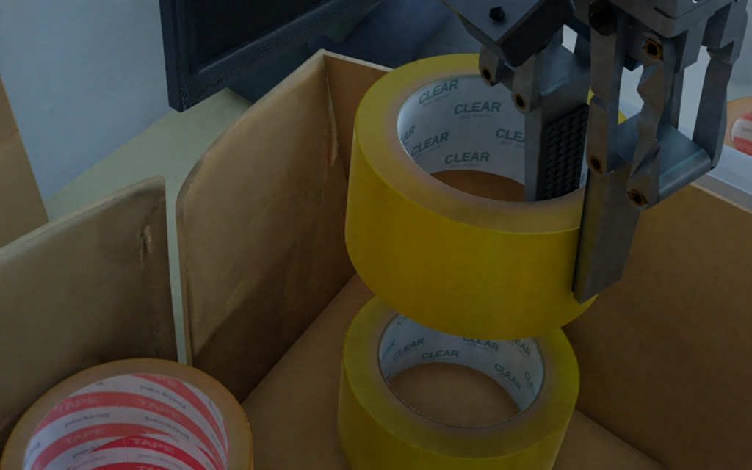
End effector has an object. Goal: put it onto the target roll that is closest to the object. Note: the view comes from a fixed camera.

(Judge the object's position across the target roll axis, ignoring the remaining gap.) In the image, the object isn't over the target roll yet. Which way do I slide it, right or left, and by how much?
Right, 5.1 mm

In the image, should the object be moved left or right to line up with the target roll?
Right

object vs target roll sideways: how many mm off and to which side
5.1 mm, left

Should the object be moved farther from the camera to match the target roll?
No
